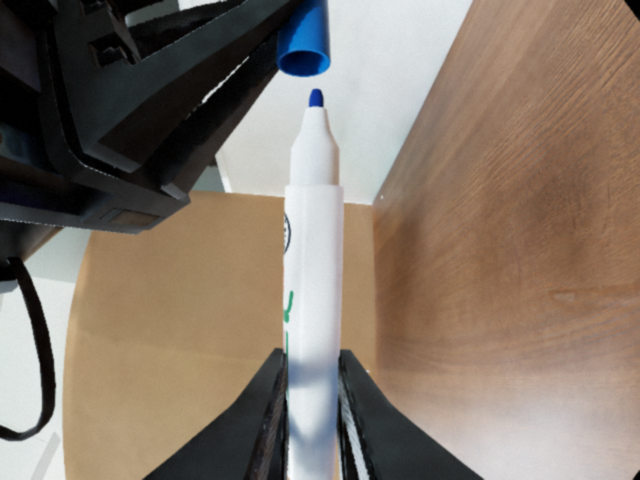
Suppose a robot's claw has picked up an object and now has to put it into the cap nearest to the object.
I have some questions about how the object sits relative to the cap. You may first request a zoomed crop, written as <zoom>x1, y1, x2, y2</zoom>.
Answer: <zoom>240, 10, 410, 180</zoom>
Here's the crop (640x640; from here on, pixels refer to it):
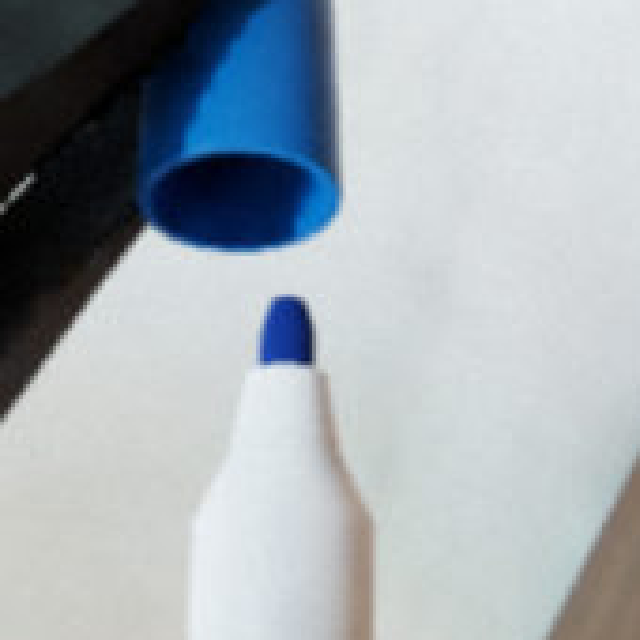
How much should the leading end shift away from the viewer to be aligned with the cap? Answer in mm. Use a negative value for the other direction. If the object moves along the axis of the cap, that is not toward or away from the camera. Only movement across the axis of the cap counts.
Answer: 0
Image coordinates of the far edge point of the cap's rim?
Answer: (240, 247)
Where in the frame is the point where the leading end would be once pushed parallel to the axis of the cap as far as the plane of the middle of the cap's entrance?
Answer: (287, 204)
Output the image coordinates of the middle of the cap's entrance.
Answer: (239, 202)
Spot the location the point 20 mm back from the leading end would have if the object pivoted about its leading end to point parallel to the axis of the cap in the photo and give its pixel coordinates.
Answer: (290, 550)
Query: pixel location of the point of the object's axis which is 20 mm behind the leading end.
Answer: (282, 558)
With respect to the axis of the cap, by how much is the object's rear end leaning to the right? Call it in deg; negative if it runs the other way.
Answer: -1
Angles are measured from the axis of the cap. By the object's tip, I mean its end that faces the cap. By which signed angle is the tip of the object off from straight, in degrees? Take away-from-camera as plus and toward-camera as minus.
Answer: -7°
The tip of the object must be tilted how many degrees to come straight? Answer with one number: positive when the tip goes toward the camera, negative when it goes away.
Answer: -7°
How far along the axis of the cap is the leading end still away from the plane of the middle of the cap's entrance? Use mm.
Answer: 8 mm
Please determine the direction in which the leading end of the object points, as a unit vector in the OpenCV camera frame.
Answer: [0.02, -1.00, -0.08]
